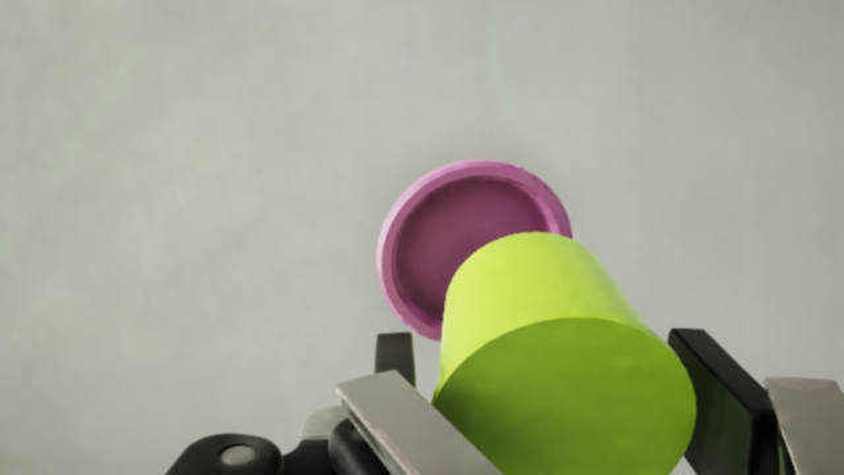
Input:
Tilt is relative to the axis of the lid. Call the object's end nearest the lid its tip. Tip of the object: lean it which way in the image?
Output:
Left

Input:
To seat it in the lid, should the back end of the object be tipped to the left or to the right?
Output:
right

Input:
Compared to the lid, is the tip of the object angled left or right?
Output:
Right.

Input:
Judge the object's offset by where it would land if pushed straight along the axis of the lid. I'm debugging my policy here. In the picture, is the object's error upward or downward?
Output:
Downward

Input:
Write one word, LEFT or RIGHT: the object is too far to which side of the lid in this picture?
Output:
RIGHT

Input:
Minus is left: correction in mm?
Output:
-7.1 mm

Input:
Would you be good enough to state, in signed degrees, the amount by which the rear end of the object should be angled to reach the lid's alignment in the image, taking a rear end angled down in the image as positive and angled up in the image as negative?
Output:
-10.3°
